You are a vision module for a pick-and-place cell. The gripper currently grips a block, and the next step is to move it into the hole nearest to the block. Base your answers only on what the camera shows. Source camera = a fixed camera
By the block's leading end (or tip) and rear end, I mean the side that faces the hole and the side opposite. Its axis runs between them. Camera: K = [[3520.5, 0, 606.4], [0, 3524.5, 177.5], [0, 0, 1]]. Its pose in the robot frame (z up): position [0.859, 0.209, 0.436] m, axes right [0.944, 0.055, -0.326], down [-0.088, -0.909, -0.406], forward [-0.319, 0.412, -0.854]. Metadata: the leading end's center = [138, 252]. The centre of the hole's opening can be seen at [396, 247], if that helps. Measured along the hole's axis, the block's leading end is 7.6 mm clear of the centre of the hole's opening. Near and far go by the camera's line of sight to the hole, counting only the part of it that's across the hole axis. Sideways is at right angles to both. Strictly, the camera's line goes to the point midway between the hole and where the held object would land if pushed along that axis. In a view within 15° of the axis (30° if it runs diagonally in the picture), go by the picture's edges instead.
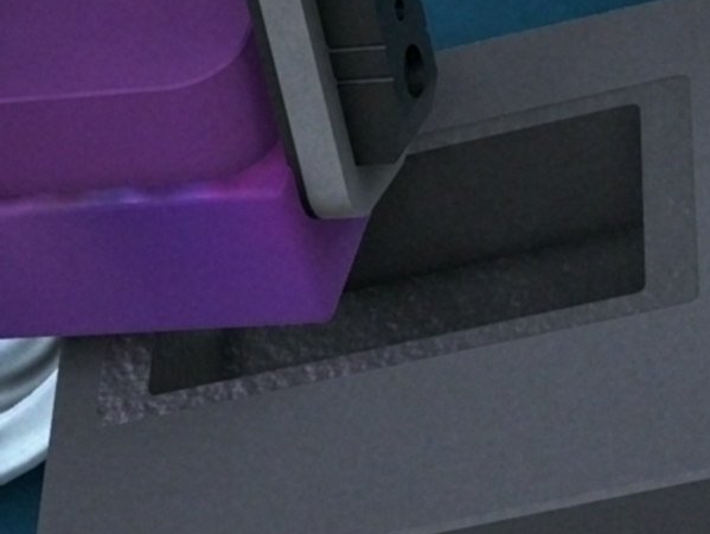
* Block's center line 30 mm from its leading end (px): [52, 69]
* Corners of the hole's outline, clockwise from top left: [166, 208], [640, 101], [645, 291], [147, 397]
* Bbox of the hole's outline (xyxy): [147, 101, 645, 397]
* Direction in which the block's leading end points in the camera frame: [0.26, 0.74, 0.62]
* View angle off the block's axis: 54°
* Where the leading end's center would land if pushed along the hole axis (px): [161, 291]
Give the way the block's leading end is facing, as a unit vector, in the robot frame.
[-0.01, -0.41, -0.91]
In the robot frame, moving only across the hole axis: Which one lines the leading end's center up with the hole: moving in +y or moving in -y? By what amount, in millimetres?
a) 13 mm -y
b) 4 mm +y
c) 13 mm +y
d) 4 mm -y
b
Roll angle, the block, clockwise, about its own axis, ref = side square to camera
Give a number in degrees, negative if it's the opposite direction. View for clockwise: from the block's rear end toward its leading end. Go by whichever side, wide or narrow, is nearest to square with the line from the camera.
34
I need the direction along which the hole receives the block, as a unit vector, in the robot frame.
[-0.01, -0.32, -0.95]
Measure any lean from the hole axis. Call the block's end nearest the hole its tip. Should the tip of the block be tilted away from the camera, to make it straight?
Yes
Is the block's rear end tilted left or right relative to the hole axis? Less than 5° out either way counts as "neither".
neither
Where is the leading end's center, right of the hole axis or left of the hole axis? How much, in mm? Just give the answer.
Left, 29 mm
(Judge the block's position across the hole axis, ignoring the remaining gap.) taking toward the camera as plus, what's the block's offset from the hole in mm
-13 mm
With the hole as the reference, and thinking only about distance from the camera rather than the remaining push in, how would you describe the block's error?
Further from the camera than the target
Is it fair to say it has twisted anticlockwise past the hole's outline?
No
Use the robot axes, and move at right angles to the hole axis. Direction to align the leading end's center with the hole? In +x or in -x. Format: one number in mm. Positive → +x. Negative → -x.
31
